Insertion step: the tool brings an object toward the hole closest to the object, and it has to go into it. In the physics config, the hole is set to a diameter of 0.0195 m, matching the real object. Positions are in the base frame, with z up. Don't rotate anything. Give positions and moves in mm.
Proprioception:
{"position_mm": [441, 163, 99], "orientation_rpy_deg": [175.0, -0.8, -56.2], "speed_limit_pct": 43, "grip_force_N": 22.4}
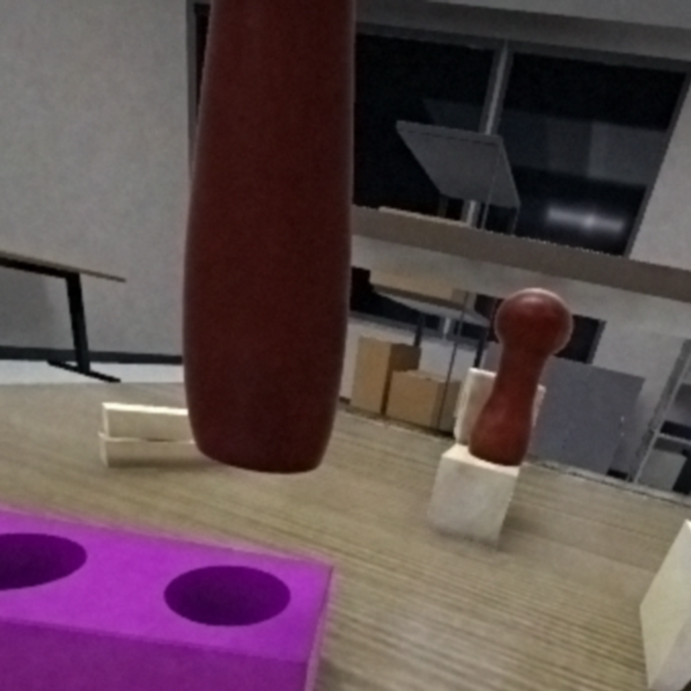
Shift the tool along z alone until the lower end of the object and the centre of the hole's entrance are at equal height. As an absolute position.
[441, 163, 75]
